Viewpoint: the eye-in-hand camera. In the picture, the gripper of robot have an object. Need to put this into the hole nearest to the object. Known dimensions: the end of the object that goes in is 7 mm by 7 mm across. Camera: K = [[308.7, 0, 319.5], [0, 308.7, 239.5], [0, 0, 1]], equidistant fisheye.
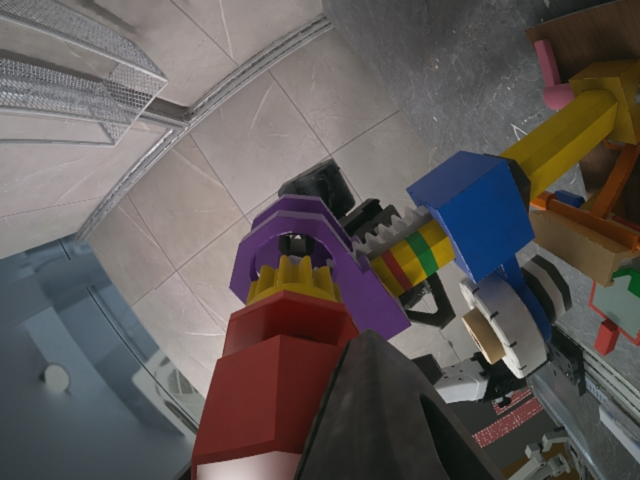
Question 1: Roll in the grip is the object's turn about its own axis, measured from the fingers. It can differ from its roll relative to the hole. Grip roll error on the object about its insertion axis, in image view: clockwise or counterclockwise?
counterclockwise
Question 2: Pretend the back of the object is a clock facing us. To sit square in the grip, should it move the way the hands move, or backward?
It should move the way the hands move, 27°.
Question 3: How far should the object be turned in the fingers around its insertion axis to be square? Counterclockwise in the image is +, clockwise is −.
-27°
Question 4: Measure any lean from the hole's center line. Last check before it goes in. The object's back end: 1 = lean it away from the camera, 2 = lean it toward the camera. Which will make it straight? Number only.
2
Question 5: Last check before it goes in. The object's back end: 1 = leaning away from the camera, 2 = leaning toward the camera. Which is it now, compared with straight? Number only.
1
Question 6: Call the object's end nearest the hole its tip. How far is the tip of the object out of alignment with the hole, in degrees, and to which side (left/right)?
2 degrees, left
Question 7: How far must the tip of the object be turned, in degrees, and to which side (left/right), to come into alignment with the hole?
2 degrees, right
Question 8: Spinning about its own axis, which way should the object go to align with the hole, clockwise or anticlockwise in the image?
It should go anticlockwise.
